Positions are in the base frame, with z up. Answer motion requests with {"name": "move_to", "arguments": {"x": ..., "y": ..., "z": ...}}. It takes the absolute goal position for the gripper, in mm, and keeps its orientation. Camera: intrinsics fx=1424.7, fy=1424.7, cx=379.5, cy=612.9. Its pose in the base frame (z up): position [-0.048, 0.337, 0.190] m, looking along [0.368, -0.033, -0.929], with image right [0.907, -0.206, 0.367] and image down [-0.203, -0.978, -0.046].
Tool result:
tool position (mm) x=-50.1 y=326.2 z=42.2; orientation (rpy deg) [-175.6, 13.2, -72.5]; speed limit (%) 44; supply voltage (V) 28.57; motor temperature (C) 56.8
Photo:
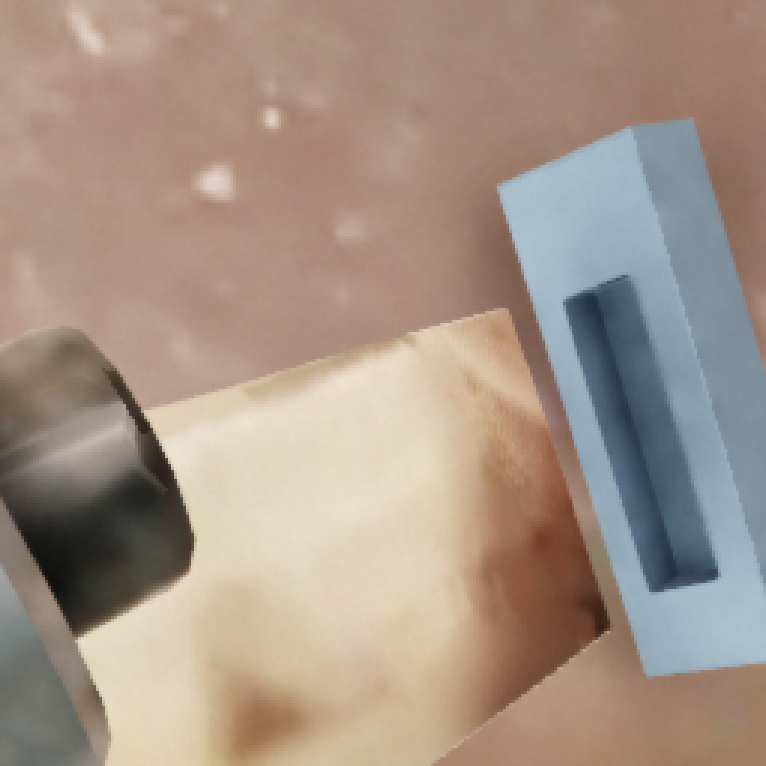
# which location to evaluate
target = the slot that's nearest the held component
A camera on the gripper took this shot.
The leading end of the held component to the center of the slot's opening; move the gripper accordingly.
{"name": "move_to", "arguments": {"x": -17.1, "y": 330.4, "z": 28.4}}
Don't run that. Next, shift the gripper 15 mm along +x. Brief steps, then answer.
Now at x=-50.1 y=326.2 z=42.2
Move by x=15.0 y=0.0 z=0.0
x: -50.1 + 15.0 = -35.1
y: 326.2 + 0.0 = 326.2
z: 42.2 + 0.0 = 42.2
So: {"name": "move_to", "arguments": {"x": -35.1, "y": 326.2, "z": 42.2}}
